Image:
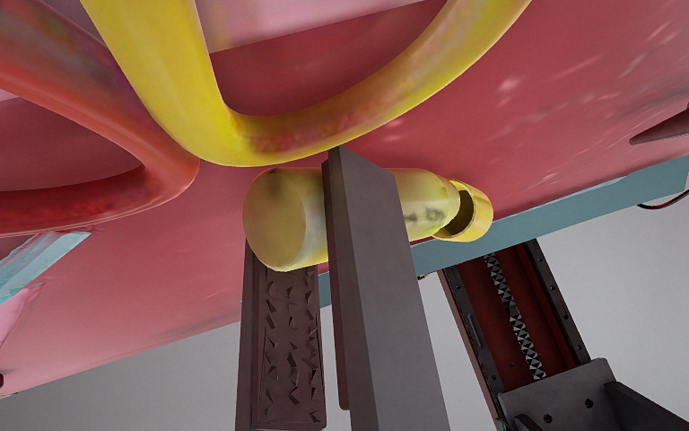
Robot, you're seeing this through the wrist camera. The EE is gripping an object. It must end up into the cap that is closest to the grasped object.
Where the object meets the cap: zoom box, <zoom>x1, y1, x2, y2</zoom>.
<zoom>380, 130, 510, 260</zoom>
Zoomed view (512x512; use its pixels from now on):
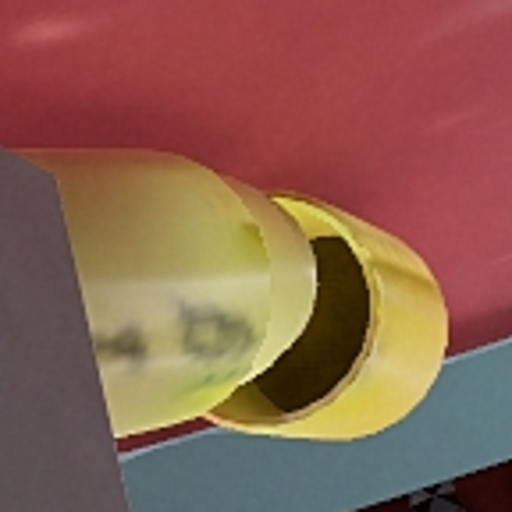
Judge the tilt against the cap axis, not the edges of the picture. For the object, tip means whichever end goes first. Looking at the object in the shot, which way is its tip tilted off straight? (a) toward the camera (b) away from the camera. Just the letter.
a
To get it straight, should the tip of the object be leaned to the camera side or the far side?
Lean it 5° to the far side.
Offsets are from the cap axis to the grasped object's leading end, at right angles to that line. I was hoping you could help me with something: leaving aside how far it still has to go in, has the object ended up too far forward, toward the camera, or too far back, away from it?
back
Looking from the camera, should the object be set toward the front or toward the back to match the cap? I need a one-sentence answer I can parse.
It should be set toward the front.
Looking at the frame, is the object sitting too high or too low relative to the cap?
Too high
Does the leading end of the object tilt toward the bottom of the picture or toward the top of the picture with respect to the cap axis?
Up
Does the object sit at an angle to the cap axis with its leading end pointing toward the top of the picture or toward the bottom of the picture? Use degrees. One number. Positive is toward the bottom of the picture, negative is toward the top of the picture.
-11
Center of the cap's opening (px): (261, 310)
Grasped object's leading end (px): (230, 278)
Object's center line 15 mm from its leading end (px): (151, 287)
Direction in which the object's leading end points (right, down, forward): [0.63, -0.08, 0.78]
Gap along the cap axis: 8 mm
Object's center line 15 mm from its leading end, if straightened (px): (171, 260)
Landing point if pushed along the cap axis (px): (260, 287)
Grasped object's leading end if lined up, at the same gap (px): (232, 302)
